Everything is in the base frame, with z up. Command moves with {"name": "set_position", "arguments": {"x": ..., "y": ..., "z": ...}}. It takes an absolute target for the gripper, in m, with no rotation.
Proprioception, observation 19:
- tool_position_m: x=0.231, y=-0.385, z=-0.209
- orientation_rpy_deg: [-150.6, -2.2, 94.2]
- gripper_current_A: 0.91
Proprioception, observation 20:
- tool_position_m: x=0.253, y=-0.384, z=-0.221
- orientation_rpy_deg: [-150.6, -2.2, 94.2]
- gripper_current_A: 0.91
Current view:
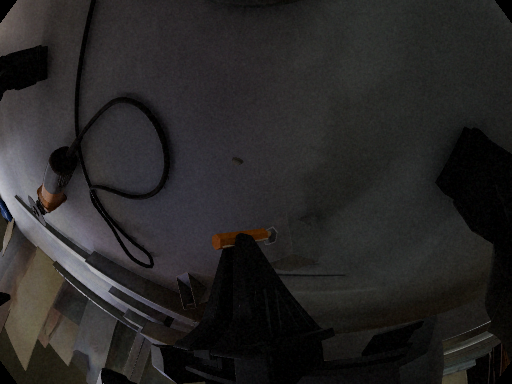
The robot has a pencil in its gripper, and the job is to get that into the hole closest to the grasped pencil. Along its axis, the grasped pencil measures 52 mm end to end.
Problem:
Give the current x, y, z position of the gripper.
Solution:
x=0.253, y=-0.384, z=-0.221

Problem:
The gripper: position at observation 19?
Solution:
x=0.231, y=-0.385, z=-0.209
